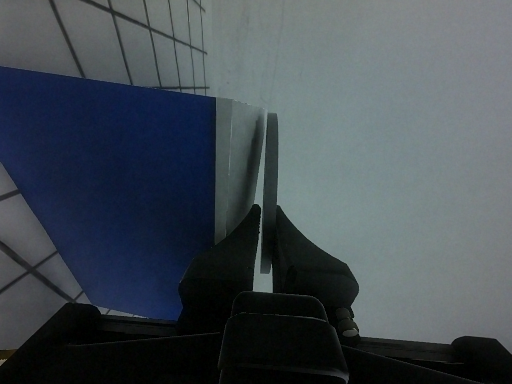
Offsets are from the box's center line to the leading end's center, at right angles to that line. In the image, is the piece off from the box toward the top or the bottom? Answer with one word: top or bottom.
top
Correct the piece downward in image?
Yes
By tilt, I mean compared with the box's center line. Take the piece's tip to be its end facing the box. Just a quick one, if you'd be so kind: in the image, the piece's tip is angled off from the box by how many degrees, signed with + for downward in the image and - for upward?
+7°
